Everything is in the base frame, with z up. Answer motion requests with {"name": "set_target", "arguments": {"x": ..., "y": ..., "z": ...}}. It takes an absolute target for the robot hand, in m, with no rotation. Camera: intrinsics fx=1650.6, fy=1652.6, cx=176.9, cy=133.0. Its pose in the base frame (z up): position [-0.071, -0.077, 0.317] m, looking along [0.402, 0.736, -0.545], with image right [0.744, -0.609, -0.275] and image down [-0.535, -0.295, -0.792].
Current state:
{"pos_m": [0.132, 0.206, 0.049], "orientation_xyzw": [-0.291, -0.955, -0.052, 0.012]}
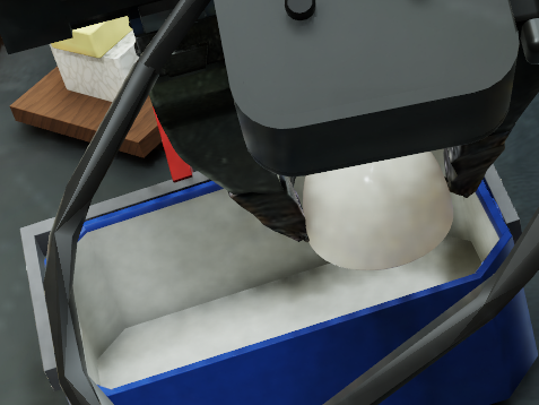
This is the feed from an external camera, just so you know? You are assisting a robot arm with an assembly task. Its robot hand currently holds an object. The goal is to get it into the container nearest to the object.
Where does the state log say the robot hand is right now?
[0.132, 0.206, 0.049]
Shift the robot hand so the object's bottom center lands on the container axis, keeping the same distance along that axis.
{"name": "set_target", "arguments": {"x": 0.110, "y": 0.229, "z": 0.049}}
